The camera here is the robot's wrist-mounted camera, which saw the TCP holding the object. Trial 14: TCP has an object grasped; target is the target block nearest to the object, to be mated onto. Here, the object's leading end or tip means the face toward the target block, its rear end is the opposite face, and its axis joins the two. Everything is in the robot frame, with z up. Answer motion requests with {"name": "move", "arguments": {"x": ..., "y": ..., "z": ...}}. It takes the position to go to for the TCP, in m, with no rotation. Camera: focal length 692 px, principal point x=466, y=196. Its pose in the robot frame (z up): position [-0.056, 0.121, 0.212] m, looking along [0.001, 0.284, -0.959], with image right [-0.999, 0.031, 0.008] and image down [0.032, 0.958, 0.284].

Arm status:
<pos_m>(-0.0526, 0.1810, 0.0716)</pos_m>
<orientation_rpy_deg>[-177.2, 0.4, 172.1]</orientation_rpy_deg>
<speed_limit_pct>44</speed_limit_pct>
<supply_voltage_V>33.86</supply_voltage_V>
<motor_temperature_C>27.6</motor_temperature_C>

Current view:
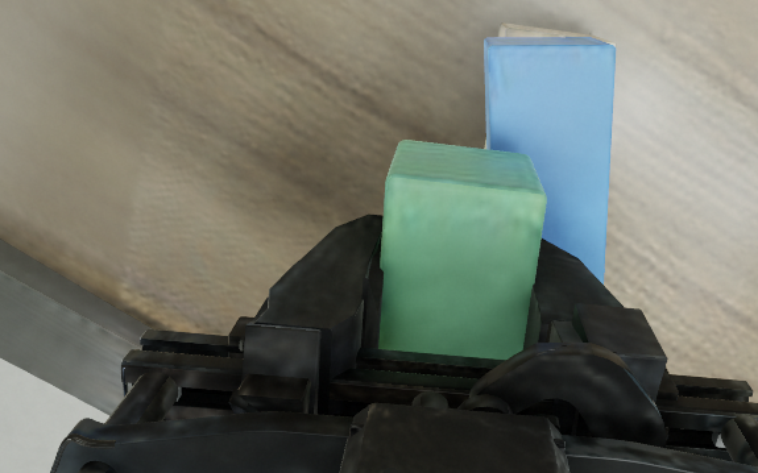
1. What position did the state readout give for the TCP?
(-0.0526, 0.1810, 0.0716)
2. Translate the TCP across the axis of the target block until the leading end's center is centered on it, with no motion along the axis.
{"name": "move", "arguments": {"x": -0.0761, "y": 0.1611, "z": 0.0716}}
